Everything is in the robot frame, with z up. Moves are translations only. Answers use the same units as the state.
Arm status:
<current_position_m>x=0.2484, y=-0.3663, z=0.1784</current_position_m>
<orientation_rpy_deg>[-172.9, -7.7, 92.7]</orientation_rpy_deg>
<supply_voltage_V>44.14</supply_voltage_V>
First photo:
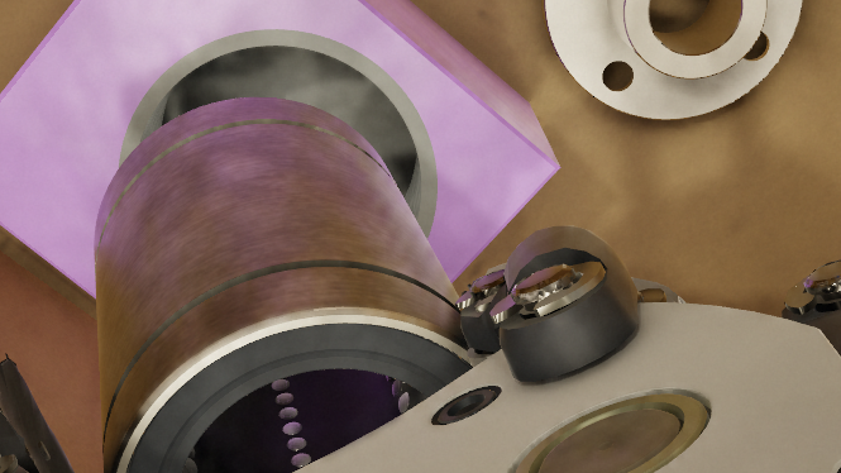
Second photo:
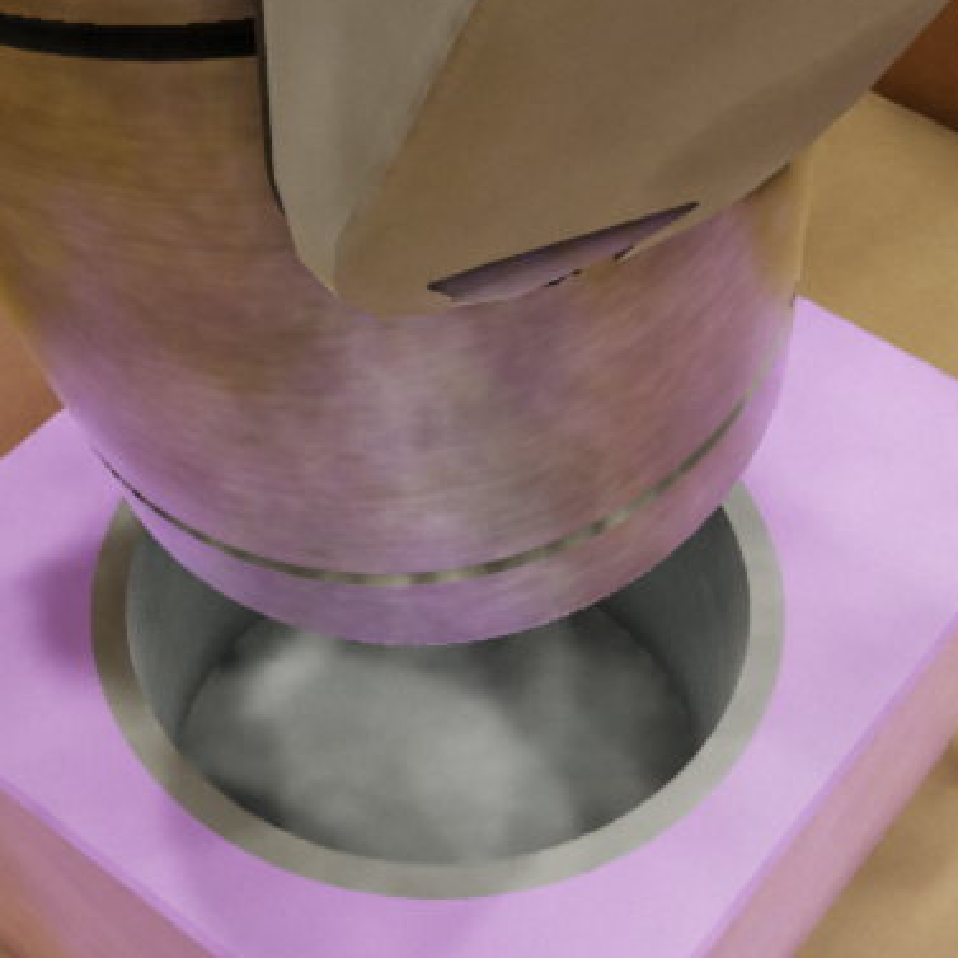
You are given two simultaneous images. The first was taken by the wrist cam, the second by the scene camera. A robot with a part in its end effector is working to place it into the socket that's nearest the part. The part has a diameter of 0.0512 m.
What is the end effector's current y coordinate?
-0.3663
